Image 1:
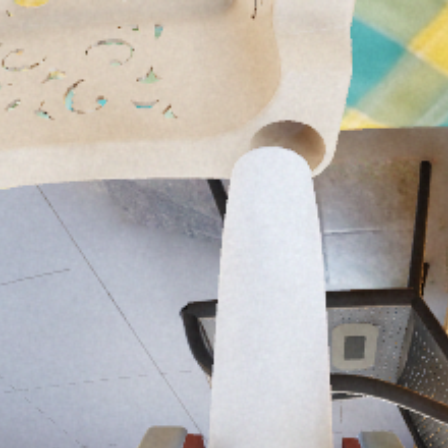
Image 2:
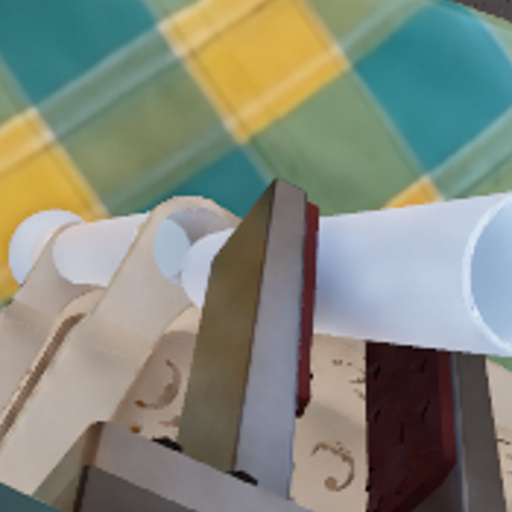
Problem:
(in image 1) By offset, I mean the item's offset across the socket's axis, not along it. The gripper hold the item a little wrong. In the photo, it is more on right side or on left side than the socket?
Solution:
Left side
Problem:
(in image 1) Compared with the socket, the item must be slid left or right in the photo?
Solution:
Right
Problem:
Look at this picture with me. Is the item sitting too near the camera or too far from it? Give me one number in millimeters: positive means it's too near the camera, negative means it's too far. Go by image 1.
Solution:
+4.0 mm
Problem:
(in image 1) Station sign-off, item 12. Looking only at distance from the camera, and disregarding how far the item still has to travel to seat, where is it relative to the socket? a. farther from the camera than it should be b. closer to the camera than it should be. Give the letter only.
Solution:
b
